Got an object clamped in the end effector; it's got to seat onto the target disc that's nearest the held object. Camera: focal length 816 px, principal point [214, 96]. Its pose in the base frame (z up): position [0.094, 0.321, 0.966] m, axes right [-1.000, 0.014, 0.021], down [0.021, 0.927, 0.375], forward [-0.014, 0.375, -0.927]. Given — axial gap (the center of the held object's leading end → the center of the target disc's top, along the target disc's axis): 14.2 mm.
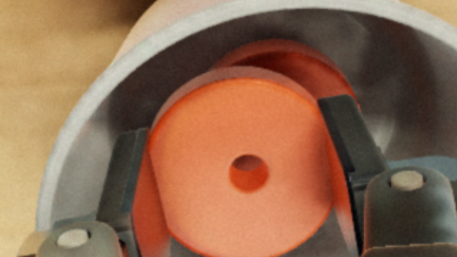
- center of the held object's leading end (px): [240, 155]
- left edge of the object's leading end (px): [148, 170]
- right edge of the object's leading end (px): [333, 140]
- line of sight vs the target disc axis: 25°
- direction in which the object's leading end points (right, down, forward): [0.00, -0.29, 0.96]
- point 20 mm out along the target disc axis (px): [286, 177]
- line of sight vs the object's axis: 21°
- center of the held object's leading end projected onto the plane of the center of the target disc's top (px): [237, 126]
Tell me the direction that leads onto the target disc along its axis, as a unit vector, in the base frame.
[0.00, 0.00, -1.00]
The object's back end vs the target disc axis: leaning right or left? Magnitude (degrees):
0°
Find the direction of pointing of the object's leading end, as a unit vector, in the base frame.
[-0.02, 0.09, -1.00]
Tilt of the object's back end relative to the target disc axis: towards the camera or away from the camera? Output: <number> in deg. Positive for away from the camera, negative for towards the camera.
-5
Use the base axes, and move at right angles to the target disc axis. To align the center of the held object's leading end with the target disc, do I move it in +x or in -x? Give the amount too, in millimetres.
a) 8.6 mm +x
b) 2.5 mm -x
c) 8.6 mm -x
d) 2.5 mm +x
c
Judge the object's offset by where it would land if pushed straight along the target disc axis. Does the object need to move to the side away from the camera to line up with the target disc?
Yes
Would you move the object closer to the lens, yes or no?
No
